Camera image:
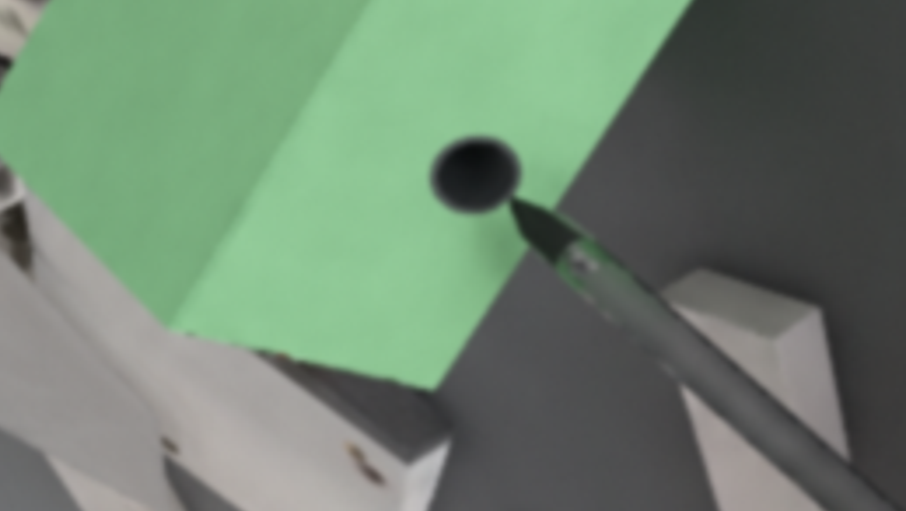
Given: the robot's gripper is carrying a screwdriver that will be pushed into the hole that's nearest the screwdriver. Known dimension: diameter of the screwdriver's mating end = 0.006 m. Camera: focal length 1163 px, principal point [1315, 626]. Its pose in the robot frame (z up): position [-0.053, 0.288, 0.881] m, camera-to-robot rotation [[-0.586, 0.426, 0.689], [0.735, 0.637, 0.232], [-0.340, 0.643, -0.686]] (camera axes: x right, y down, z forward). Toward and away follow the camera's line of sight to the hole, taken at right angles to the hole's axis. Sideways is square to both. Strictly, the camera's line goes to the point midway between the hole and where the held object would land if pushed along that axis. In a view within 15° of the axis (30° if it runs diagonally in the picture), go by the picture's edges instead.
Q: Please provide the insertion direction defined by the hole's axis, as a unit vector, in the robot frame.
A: [0.30, -0.91, -0.28]
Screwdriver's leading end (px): [514, 200]
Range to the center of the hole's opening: 18.5 cm
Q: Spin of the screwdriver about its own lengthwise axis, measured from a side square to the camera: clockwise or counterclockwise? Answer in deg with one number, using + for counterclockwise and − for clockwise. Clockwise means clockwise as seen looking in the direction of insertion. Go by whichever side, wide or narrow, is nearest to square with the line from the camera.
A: 17.6
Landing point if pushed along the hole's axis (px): [482, 171]
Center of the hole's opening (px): [476, 175]
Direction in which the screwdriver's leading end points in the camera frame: [-0.76, -0.64, 0.11]
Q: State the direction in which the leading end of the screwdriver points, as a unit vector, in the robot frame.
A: [0.25, -0.94, -0.23]
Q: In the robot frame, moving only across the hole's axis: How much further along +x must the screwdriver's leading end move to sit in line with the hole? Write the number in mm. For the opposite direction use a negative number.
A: 0.4
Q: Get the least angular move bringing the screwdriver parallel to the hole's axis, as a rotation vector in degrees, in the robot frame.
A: [3, 0, 3]
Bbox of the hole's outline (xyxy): [437, 141, 514, 208]
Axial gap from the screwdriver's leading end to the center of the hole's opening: 6.3 mm
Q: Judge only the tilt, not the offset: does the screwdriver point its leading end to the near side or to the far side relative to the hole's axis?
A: Near side
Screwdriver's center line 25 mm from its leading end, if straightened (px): [645, 320]
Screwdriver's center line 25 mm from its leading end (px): [655, 326]
